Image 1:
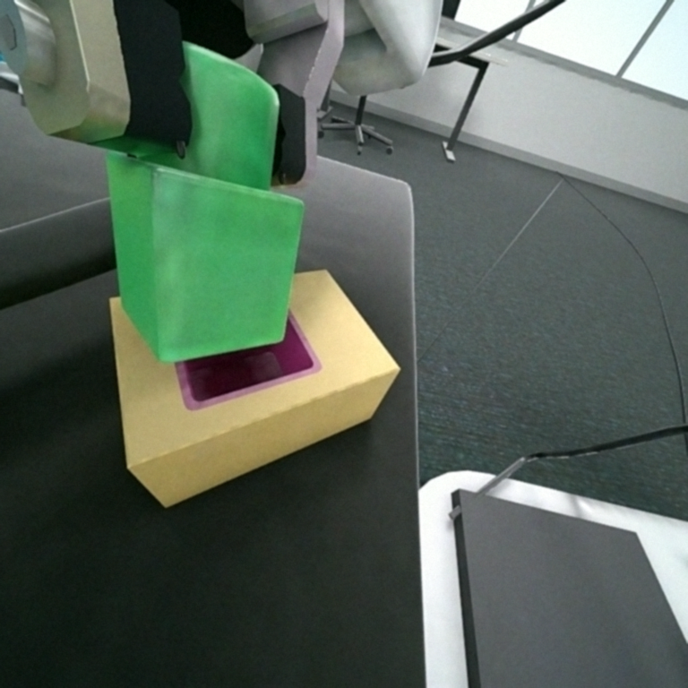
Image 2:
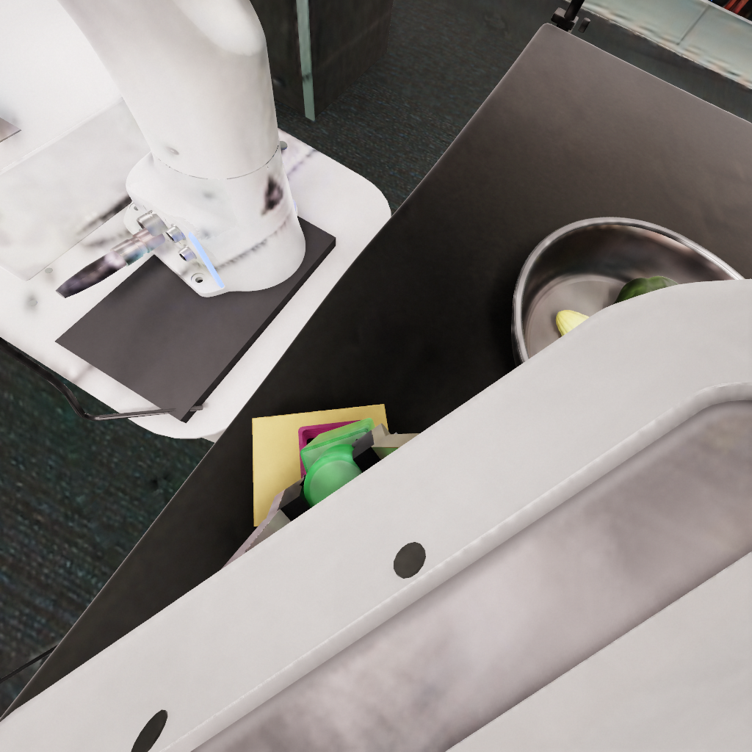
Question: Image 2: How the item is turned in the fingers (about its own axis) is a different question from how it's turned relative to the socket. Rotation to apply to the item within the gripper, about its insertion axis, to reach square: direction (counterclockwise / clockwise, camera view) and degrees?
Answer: counterclockwise, 16°
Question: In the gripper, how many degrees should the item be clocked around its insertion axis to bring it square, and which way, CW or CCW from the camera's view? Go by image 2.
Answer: 16° CCW
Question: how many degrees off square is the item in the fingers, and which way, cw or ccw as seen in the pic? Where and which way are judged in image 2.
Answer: 16° cw
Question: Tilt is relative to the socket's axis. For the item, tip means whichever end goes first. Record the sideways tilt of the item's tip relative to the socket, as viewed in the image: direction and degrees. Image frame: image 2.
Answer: Right, 9°
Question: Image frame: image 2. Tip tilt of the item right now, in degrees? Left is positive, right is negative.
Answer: -9°
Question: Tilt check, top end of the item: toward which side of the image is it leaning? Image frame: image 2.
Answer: Left
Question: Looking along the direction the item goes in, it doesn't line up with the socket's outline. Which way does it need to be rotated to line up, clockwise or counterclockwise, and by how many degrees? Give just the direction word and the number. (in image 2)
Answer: clockwise 11
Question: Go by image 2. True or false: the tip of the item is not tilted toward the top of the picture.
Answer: False
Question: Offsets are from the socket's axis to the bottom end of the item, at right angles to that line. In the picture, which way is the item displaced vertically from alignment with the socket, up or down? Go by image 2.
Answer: Up
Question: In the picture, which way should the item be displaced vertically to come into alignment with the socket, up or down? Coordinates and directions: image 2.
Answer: Down
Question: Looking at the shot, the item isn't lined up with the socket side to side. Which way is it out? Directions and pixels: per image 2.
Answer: Right
